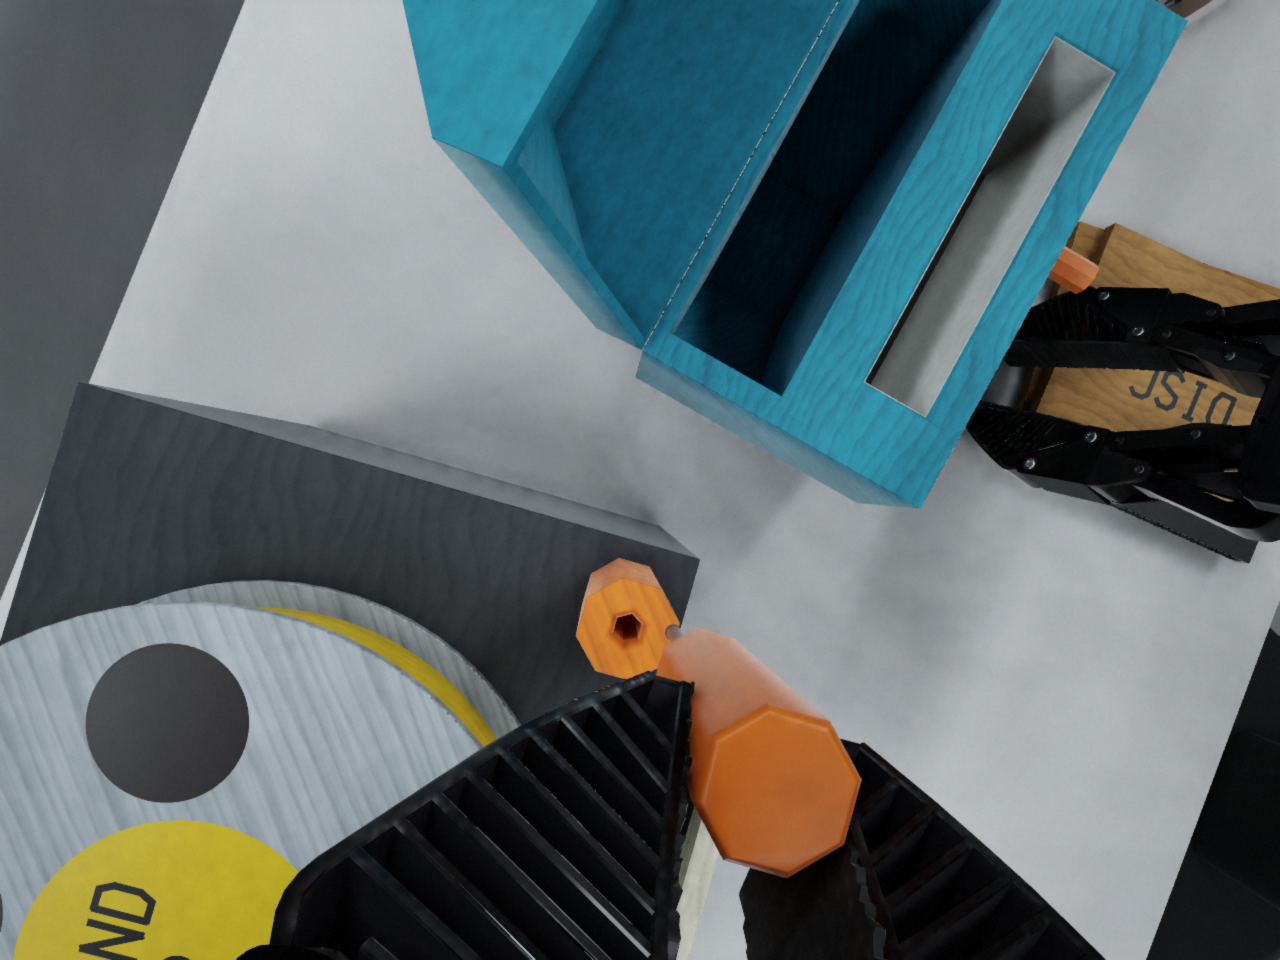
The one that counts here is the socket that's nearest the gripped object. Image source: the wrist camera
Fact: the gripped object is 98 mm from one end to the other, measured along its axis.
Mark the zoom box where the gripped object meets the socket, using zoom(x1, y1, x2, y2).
zoom(570, 540, 780, 750)
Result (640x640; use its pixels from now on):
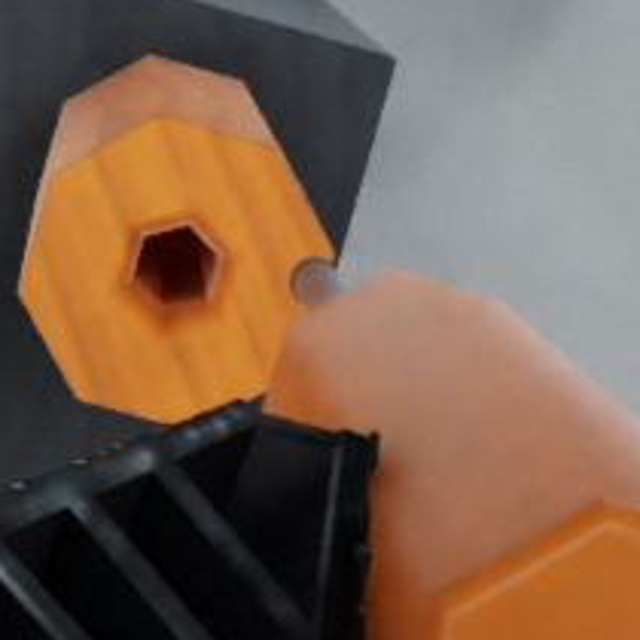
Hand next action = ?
Tilt the gripped object's rear end 3 degrees toward the bottom of the picture, pivoting on its leading end. Move the gripped object 9.4 mm to the left and 1.2 mm toward the bottom of the picture. Then push it straight in.
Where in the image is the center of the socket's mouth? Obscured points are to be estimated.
(176, 273)
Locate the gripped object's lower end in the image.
(312, 278)
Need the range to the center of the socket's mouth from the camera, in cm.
17.4 cm
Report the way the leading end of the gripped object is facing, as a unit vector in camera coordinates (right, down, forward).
[-0.05, 0.06, 1.00]
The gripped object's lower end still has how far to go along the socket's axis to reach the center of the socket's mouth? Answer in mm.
Can't tell exactly from nearly end-on: probably 0 to 14 mm. A side view would settle it.
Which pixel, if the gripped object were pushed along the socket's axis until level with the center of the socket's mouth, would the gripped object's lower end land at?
(302, 256)
